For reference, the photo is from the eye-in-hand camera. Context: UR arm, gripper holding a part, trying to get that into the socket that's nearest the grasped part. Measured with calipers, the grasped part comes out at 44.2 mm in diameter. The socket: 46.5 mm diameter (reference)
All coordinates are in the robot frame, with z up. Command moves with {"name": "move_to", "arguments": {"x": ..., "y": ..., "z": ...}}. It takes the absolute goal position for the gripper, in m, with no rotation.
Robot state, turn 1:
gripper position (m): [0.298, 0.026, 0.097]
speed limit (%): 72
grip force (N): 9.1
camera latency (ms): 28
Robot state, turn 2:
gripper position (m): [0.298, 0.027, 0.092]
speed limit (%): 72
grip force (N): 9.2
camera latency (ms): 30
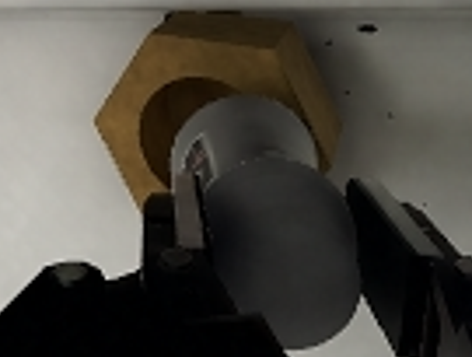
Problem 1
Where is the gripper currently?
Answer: [0.298, 0.027, 0.092]
